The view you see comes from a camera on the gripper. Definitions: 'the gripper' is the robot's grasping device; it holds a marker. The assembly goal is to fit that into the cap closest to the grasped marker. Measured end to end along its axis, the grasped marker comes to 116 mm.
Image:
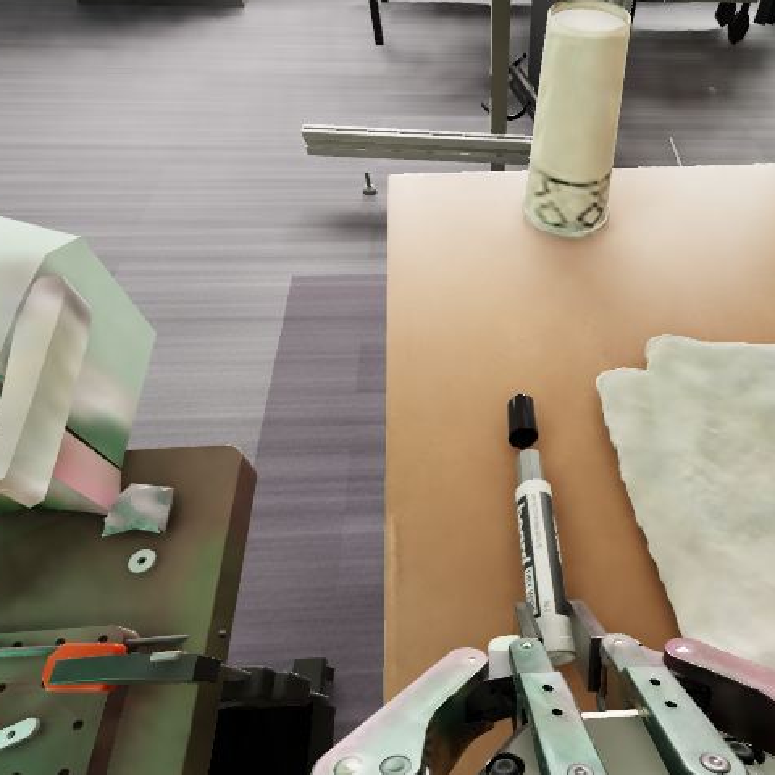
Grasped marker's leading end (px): (528, 457)
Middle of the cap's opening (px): (523, 437)
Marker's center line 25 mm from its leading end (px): (533, 491)
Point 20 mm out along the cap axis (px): (525, 466)
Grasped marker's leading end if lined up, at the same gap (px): (525, 458)
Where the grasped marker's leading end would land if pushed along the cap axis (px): (526, 437)
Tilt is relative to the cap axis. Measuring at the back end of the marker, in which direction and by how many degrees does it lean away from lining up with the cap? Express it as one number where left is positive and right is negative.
-2°
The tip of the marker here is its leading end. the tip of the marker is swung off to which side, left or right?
left
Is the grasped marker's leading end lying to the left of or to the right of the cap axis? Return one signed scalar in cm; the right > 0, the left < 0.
0.21
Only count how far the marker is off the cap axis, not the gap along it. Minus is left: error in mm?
2.1 mm
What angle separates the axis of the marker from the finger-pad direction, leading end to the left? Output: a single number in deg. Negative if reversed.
-1
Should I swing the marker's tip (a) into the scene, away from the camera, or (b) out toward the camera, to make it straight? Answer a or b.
b
